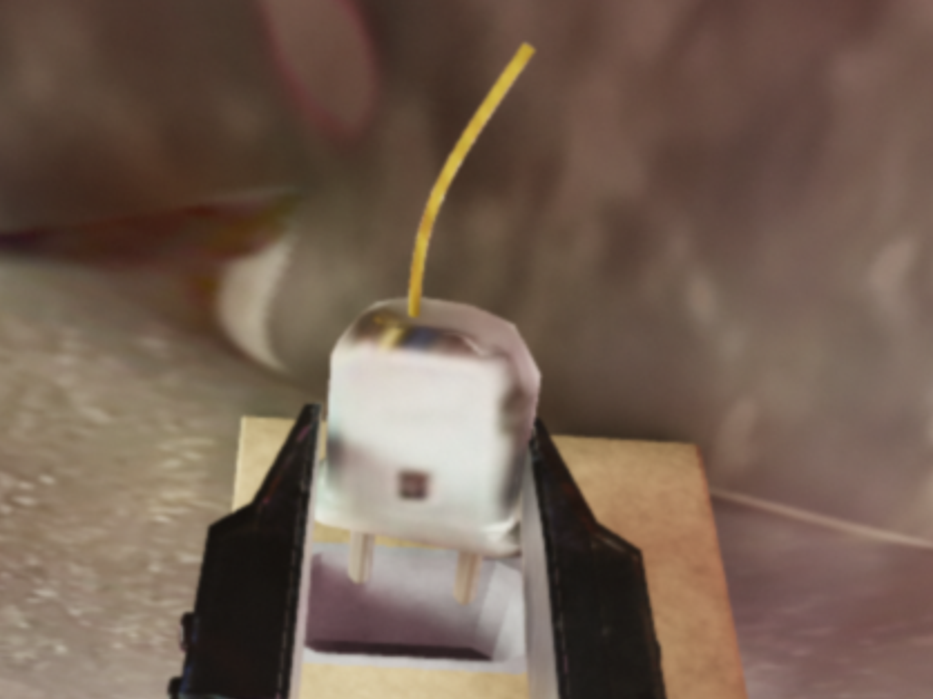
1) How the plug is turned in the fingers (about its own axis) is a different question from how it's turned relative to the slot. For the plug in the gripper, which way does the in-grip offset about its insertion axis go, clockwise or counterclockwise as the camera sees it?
clockwise
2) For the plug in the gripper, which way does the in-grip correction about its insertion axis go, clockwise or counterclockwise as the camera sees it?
counterclockwise
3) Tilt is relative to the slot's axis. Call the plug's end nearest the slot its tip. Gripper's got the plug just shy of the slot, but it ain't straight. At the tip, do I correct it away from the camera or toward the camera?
Away
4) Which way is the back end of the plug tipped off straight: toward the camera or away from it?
The back end is tipped away from the camera.
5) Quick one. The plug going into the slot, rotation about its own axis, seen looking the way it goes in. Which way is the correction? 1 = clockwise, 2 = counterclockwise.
2
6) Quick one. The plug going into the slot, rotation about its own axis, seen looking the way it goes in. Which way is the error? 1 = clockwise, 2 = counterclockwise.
1
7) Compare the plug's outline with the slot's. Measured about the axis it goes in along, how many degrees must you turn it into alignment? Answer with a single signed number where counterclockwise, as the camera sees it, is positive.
+13 degrees
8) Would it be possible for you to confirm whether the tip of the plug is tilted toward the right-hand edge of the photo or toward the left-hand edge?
It is tilted toward the right-hand edge.
